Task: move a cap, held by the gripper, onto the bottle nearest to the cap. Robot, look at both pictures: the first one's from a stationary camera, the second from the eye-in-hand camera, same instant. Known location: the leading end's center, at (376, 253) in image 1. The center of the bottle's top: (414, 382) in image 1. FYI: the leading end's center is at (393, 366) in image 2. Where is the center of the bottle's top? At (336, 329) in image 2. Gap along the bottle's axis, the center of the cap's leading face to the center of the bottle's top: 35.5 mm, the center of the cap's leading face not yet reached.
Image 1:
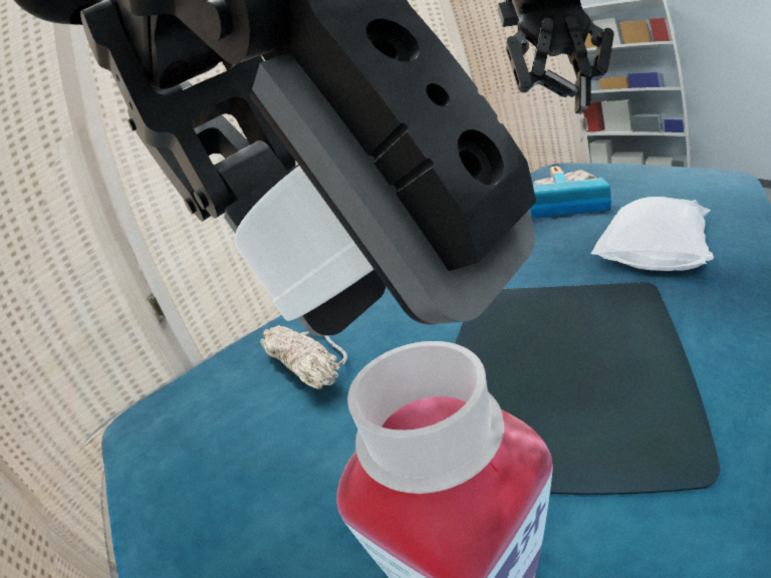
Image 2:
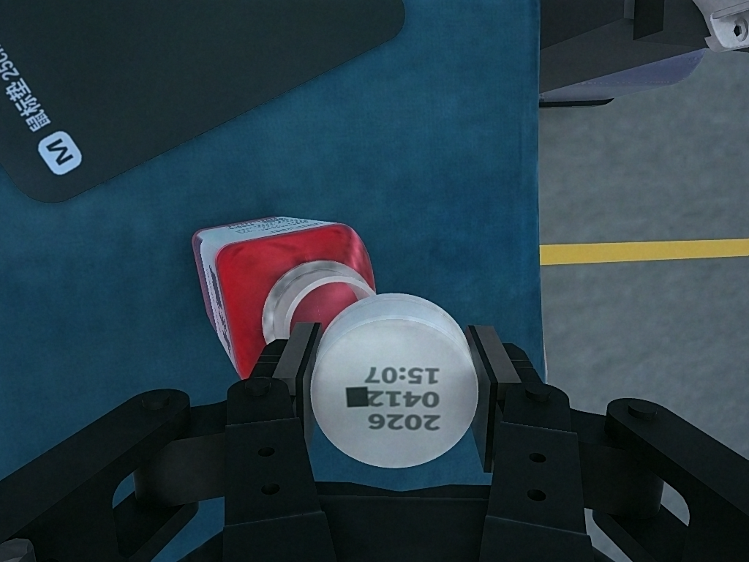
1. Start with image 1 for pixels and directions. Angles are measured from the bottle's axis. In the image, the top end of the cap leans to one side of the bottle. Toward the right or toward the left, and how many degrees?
Toward the left, 19°

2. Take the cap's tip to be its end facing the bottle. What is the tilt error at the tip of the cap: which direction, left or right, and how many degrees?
Right, 19°

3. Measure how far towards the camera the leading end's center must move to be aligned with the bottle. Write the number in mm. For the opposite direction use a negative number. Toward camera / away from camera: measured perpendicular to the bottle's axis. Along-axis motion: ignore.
-5.1

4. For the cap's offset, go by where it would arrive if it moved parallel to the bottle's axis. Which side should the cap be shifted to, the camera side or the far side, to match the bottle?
The far side, 5.1 mm.

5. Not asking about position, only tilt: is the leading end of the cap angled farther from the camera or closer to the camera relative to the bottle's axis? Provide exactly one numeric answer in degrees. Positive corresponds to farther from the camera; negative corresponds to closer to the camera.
-14

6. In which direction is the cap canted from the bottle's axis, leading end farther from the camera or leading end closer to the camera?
Closer
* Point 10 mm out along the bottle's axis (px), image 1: (405, 349)
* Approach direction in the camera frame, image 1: [0.25, 0.87, 0.42]
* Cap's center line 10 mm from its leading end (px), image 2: (393, 383)
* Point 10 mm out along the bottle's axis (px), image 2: (346, 336)
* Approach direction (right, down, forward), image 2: [-0.36, -0.13, 0.92]
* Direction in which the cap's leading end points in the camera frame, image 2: [0.02, -0.28, 0.96]
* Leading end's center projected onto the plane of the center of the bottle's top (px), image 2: (349, 337)
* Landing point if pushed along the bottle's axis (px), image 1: (418, 396)

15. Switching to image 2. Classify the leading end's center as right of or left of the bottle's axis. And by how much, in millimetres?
4.2 mm right

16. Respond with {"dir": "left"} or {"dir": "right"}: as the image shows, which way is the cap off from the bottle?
{"dir": "right"}
